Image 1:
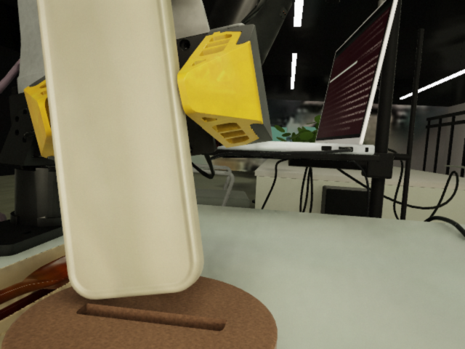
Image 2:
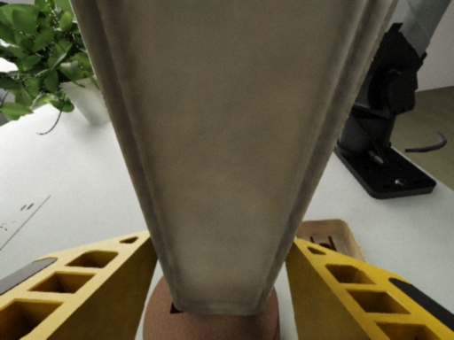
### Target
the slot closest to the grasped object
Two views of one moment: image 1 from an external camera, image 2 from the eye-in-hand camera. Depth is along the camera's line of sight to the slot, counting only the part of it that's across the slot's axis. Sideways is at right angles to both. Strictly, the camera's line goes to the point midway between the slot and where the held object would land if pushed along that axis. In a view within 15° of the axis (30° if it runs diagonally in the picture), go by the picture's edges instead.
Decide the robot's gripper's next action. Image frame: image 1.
Tilt the grasped object's top 9 degrees right and 9 degrees to the near side, pivoting on its leading end. Roll it 3 degrees counterclockwise, as seen from its top. Shift the grasped object 0.53 cm right and 0.81 cm to the near side. Then slide it straight in.
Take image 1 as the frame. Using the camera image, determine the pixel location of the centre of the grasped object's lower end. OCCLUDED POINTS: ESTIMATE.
(137, 295)
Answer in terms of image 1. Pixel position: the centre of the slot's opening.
(151, 316)
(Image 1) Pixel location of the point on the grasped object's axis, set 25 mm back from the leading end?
(129, 231)
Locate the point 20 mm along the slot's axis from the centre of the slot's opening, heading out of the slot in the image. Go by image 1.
(153, 264)
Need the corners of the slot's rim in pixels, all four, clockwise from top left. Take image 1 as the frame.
(74, 313), (86, 303), (227, 319), (223, 331)
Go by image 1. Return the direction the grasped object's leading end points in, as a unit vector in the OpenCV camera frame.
[0.13, 0.99, -0.04]
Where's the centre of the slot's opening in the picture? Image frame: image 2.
(209, 303)
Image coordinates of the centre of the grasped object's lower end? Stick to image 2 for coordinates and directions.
(219, 308)
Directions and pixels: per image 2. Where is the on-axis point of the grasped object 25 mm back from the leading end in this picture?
(220, 293)
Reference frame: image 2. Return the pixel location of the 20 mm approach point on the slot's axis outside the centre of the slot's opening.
(203, 289)
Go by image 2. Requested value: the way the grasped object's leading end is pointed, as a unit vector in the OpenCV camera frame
[-0.04, 0.76, 0.65]
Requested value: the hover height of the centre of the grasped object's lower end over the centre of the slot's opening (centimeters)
0.48
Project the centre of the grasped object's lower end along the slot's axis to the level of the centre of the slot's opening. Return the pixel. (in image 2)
(220, 311)
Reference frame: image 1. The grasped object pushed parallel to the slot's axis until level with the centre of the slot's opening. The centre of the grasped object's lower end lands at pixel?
(137, 307)
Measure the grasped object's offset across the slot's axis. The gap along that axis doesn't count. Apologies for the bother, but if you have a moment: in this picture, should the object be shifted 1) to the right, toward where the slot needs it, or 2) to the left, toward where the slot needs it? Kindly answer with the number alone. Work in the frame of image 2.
2
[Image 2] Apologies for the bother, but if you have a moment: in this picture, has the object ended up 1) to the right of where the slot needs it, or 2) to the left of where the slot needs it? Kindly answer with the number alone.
1
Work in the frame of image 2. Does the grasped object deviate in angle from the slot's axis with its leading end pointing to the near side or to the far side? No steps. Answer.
Far side
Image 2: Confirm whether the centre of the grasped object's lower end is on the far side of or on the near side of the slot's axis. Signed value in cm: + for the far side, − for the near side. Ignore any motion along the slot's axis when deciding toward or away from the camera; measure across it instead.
-0.86
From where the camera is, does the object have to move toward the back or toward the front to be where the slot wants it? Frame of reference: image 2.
back
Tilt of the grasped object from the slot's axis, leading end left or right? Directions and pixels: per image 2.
Left
